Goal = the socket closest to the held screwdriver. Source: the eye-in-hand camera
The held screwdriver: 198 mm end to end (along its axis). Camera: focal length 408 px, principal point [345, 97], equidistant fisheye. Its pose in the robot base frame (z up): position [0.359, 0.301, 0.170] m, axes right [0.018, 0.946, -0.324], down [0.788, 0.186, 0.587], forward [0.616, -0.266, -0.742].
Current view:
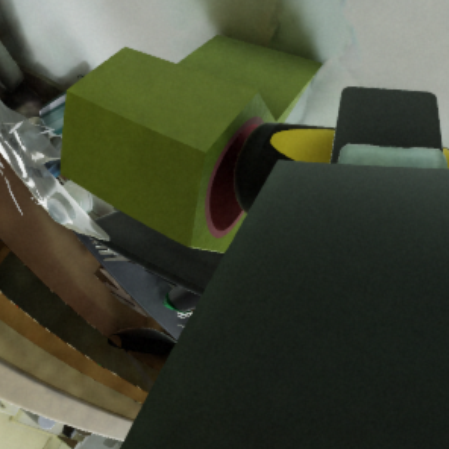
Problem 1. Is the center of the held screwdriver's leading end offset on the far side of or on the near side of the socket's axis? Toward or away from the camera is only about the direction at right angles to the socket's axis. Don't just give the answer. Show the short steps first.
Leading end at [244, 164], socket at [238, 178]
Gap along the axis ≈ 1.6 mm
Pushed straight in, it lands at [238, 162]
Its miss has a component of 5.6 px to the near side
Scale that way ≈ 1.43 px/mm
Offset = 5.6 / 1.43 = 3.9 mm
=> Near side
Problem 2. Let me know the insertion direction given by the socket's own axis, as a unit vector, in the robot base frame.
[-0.13, -0.99, 0.00]
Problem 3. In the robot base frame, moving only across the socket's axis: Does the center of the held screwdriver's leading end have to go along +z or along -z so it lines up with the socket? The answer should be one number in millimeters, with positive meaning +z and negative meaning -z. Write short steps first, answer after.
Move toward the bottom of the picture ≈ 3.8 mm, along [0.55, -0.07, 0.83]
Move to the far side ≈ 3.9 mm, along [0.82, -0.11, -0.56]
z: 3.8 × 0.83 + 3.9 × -0.56 = 1.0 mm
=> 1.0
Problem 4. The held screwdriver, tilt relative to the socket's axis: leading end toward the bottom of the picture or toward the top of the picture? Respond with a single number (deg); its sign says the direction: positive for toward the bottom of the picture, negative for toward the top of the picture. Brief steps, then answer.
Leading end at [244, 164]
10 mm back along its center line: [281, 174]
If it were straight, that would be at [280, 178]
The difference has a component of 4.4 px toward the top of the picture
At about 4.05 px/mm, that's 4.4 / 4.05 = 1.1 mm
Its tail end leans asin(1.1 / 10) = 6° that way, so its leading end points toward the bottom of the picture
=> 6
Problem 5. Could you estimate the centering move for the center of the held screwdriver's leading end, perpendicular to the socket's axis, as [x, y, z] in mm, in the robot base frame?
[5.3, -0.7, 1.0]
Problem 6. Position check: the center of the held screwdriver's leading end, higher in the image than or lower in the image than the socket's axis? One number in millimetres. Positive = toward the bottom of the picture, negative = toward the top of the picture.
-3.8
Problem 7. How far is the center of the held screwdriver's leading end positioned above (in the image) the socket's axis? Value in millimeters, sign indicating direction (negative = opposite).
3.8
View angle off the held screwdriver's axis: 69°
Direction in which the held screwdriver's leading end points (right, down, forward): [-0.97, -0.19, 0.15]
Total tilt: 6°
